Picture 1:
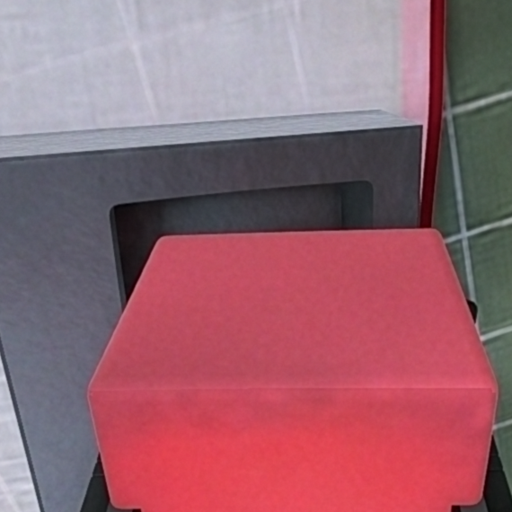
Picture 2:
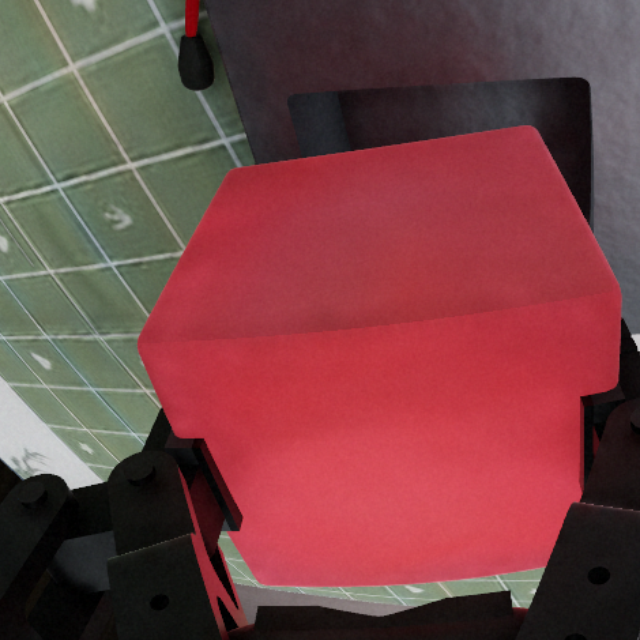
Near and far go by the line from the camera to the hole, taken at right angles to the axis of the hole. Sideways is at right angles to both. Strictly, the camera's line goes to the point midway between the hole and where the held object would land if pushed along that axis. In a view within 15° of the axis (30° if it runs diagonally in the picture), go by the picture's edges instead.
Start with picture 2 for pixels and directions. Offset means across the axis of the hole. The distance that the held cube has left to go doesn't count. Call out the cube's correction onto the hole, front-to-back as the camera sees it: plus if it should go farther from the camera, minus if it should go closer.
-3.1 mm

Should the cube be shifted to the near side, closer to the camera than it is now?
Yes

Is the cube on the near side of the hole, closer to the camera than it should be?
No

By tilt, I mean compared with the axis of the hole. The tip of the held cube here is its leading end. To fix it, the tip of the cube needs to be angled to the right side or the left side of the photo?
It needs to be angled to the right side.

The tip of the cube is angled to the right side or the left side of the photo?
It is angled to the left side.

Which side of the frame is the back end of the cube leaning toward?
Right

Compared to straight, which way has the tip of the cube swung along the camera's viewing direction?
Away from the camera

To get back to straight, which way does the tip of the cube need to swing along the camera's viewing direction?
Toward the camera

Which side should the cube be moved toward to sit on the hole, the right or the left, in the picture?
right

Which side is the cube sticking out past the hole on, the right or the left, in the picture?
left
